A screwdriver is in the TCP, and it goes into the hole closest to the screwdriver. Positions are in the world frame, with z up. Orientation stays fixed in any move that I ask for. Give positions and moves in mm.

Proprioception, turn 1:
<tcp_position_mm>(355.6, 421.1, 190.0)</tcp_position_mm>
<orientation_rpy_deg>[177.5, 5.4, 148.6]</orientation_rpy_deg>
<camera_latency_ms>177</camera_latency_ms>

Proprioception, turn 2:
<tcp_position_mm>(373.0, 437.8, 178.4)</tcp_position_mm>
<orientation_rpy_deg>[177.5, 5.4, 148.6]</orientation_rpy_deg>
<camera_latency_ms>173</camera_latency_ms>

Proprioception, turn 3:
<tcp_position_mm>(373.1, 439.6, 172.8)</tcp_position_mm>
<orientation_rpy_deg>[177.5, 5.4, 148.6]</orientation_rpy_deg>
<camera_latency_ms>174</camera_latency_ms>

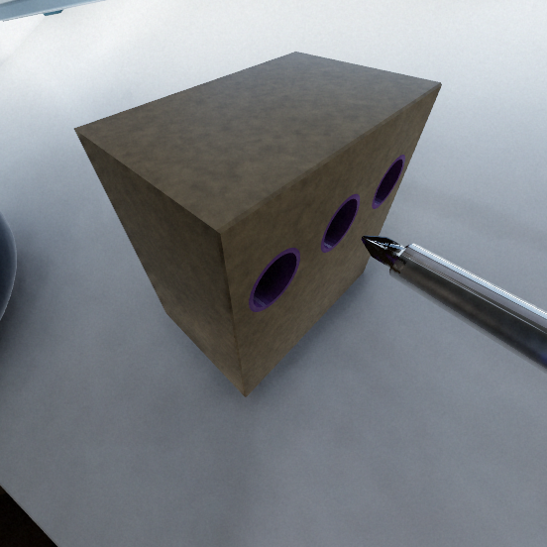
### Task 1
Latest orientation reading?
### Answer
[177.5, 5.4, 148.6]

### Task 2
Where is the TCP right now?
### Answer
(373.1, 439.6, 172.8)
